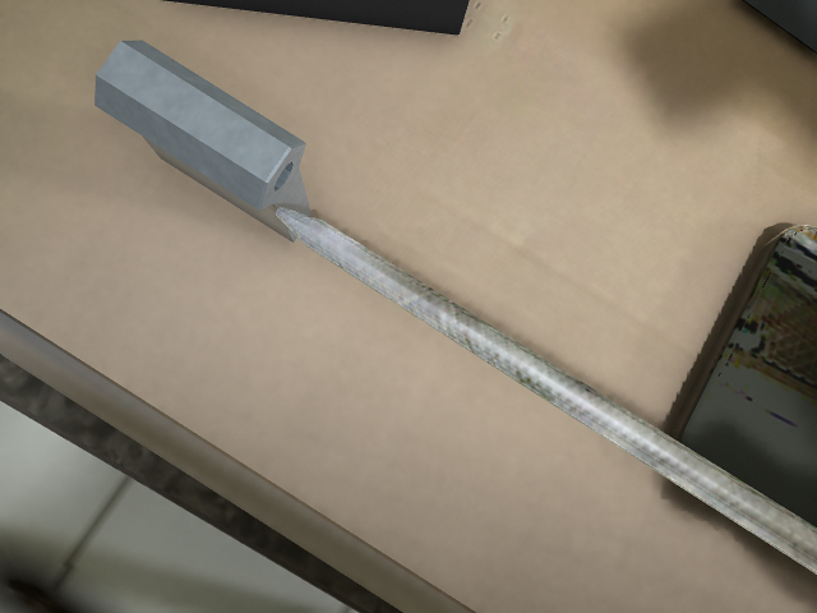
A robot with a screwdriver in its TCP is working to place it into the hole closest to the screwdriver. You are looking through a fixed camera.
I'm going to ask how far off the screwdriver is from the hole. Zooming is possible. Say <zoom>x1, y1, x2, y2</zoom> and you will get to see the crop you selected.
<zoom>230, 160, 400, 330</zoom>
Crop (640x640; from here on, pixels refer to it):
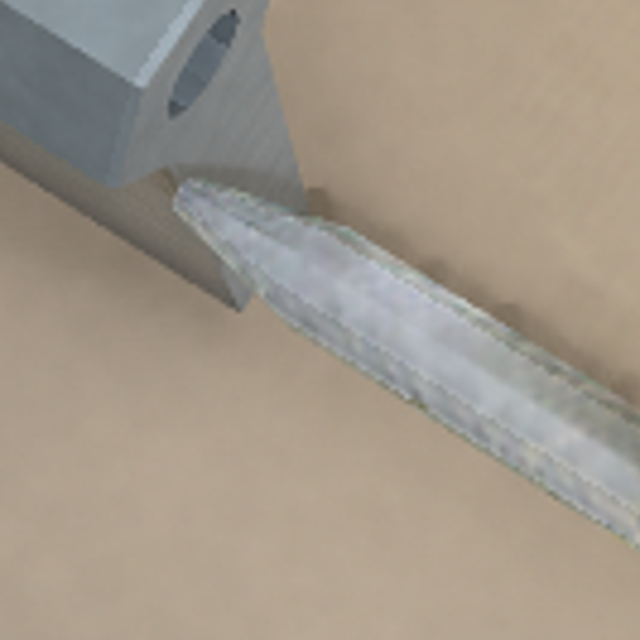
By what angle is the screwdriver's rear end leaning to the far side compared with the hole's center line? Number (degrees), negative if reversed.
-19
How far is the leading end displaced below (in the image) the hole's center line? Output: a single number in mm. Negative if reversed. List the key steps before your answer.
Leading end at (187, 195), hole at (203, 64)
Gap along the axis ≈ 3.0 mm
Pushed straight in, it lands at (135, 163)
Its miss has a component of 119.6 px toward the bottom of the picture
Scale that way ≈ 20.49 px/mm
Offset = 119.6 / 20.49 = 5.8 mm
So: 5.8
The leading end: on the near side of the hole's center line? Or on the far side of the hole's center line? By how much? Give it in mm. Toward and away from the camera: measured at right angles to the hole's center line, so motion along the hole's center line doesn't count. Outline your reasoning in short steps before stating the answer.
Leading end at (187, 195), hole at (203, 64)
Gap along the axis ≈ 3.0 mm
Pushed straight in, it lands at (135, 163)
Its miss has a component of 4.9 px to the near side
Scale that way ≈ 5.09 px/mm
Offset = 4.9 / 5.09 = 1.0 mm
So: Near side, 1.0 mm
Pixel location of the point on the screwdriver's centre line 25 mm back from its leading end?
(583, 444)
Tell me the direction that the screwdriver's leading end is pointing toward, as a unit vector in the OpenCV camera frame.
[-0.78, -0.50, 0.38]
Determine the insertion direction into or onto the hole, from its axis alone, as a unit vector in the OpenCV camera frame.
[-0.84, -0.53, 0.06]
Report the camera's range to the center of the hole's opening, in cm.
17.0 cm
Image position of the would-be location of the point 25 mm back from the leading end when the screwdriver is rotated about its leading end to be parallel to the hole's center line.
(620, 469)
